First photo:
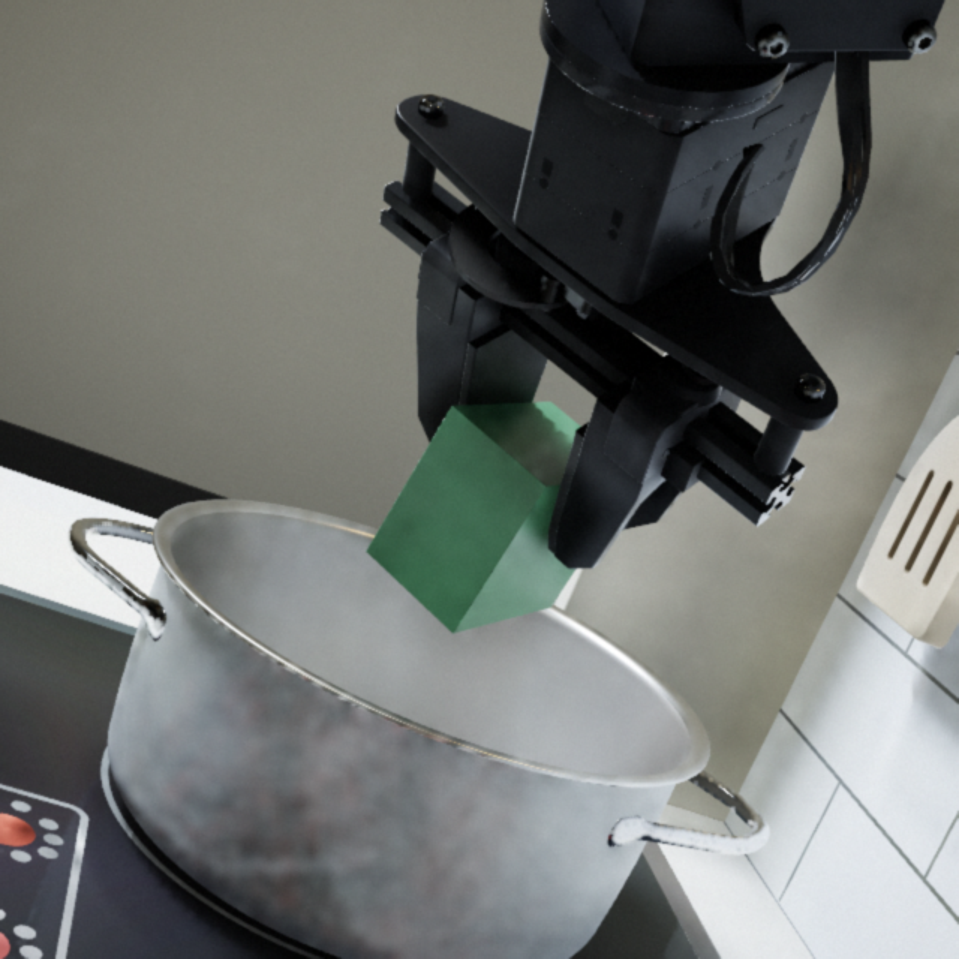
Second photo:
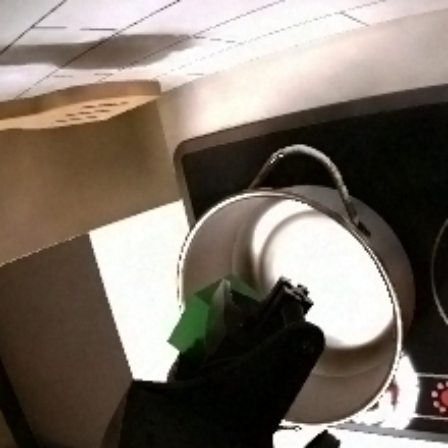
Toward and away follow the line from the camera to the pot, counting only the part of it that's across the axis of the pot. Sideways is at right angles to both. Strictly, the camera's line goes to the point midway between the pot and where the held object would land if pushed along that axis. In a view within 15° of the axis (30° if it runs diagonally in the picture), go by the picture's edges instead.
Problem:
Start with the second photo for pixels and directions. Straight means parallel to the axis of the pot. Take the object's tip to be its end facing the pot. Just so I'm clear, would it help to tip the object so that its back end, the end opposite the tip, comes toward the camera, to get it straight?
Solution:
No
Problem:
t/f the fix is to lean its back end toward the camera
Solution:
false
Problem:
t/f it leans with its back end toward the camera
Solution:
true
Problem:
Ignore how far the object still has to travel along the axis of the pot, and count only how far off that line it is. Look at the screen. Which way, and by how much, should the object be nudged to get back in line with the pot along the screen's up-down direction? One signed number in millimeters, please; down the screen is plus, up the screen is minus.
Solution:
+7 mm
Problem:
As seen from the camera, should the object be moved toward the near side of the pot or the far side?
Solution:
near
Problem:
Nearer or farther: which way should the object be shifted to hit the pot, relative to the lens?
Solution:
Nearer
